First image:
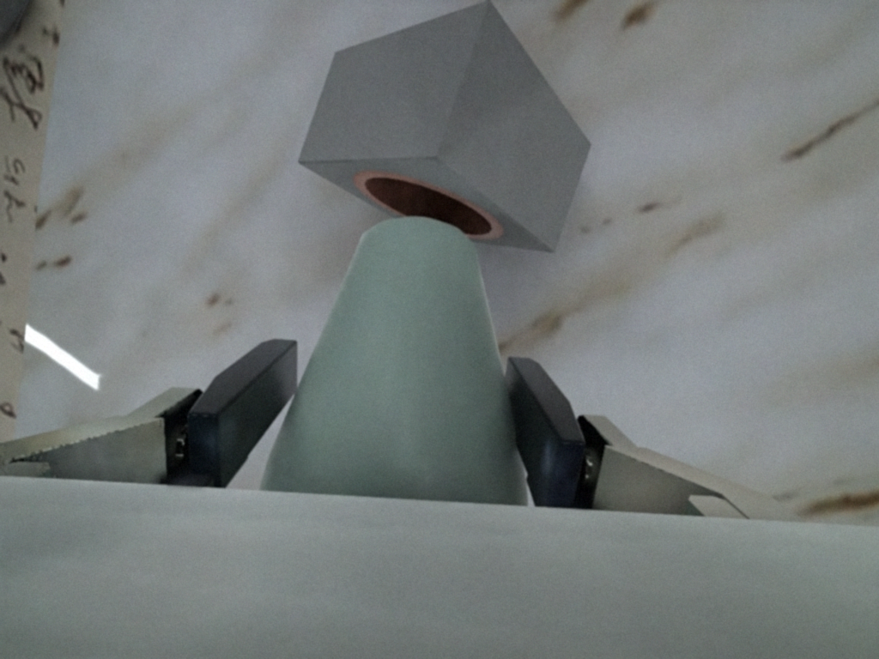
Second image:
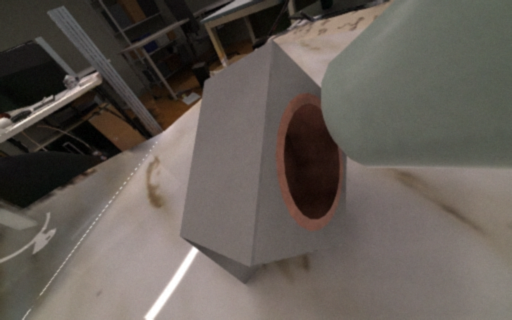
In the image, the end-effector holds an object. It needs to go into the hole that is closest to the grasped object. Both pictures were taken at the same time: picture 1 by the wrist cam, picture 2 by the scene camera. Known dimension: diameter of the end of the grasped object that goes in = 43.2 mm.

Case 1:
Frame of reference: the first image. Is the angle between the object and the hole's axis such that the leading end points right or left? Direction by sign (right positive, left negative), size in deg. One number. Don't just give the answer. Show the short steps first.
Leading end at (421, 222)
50 mm back along its center line: (405, 390)
If it were straight, that would be at (367, 380)
The difference has a component of 38.2 px right
At about 3.42 px/mm, that's 38.2 / 3.42 = 11.2 mm
Its back end leans asin(11.2 / 50) = 13° that way, so its leading end points left
Answer: -13
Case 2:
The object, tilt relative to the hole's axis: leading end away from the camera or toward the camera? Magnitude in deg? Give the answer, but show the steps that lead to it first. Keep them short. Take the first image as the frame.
If it were straight, the object would be seen about 78° from end-on
It's seen about 70° from end-on
Its back end leans 78 - 70 = 8° toward the camera, so its leading end points away from the camera
Answer: Away, 8°
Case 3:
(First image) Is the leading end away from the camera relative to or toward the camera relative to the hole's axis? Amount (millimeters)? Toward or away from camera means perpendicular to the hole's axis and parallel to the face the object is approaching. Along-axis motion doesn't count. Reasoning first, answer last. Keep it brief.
The first image: leading end at (421, 222), hole at (428, 209)
The second image: leading end at (327, 124), hole at (317, 160)
Let g be the gap along the axis, d the offset away from the first image's camera, and s the offset to the right in the first image
s ≈ -0.7 mm
In the first image it looks 4.5 mm out along the axis: 0.97 g + 0.25 d = 4.5
In the second image it looks -12.0 mm across the axis (down is positive): 0.88 d - 0.47 s = -12.0
Solving: g = 8.3 mm, d = -14.0 mm
Answer: Toward, 14.0 mm
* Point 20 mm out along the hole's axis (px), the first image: (408, 265)
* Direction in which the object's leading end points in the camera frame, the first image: [0.09, -0.99, 0.12]
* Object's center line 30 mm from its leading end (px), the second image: (445, 77)
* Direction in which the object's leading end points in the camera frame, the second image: [-0.77, 0.29, 0.56]
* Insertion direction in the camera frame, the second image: [-0.72, 0.06, 0.69]
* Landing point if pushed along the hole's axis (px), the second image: (305, 128)
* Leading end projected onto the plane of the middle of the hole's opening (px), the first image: (430, 196)
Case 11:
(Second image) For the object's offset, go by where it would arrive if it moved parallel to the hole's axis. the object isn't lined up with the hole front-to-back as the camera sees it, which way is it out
forward, toward the camera
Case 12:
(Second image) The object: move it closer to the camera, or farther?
Farther
